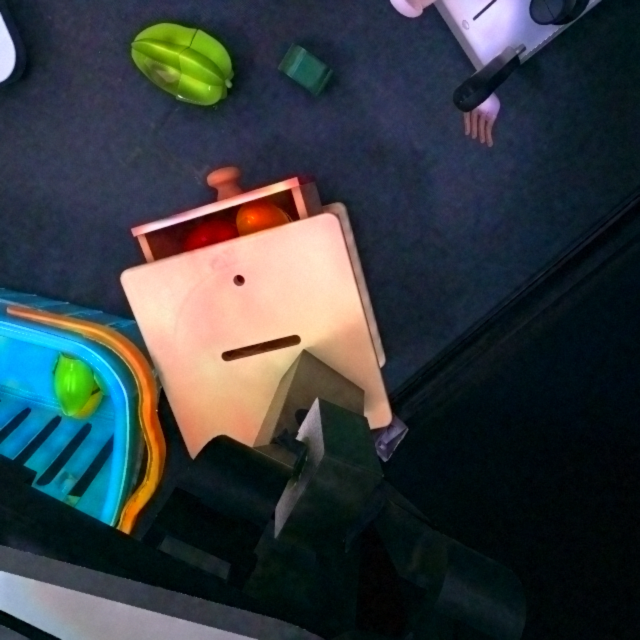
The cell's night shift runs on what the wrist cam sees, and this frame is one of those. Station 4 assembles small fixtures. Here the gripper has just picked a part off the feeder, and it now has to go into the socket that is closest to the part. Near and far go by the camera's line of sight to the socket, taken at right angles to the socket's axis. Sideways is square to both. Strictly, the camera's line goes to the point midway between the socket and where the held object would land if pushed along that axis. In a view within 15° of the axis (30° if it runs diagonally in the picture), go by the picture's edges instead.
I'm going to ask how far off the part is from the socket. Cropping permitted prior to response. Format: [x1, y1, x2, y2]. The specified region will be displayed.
[170, 380, 420, 630]
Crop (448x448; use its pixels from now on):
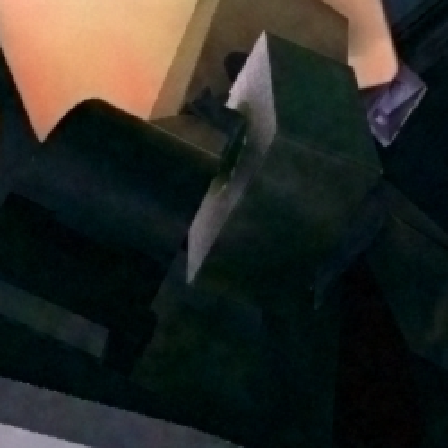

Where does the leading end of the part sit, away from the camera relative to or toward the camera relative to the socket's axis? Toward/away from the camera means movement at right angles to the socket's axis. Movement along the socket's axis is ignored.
toward

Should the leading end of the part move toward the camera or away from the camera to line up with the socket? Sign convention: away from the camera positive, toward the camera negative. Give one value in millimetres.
+2.1

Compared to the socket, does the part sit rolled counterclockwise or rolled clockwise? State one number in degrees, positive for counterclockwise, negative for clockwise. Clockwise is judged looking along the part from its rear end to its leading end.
+9

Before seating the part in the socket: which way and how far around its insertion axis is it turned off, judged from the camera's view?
counterclockwise 9°

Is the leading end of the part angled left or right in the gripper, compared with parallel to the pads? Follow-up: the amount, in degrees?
0°

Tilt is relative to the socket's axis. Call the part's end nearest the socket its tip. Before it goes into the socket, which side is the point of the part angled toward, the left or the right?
It's angled toward the right.

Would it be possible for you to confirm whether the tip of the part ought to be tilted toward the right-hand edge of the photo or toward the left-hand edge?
It ought to be tilted toward the left-hand edge.

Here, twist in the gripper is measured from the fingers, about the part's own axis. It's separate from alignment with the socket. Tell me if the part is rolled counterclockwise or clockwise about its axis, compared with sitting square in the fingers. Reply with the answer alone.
counterclockwise

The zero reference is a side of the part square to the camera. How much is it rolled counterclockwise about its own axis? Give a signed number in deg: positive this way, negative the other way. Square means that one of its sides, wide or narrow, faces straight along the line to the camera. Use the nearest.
+22

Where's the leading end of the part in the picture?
[235, 235]

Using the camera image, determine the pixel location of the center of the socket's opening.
[222, 245]

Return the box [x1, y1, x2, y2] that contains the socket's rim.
[155, 160, 276, 347]

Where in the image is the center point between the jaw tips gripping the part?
[281, 153]

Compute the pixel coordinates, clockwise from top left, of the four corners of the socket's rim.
[193, 160], [276, 214], [257, 347], [155, 283]

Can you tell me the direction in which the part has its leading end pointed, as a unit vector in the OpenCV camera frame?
[-0.45, 0.85, 0.28]

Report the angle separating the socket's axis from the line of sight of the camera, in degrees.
54

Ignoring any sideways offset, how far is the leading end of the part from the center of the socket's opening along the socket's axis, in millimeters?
5.5 mm

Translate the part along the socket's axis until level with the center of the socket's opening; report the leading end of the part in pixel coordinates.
[221, 252]

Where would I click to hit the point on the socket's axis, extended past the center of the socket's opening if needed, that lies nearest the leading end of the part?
[236, 228]
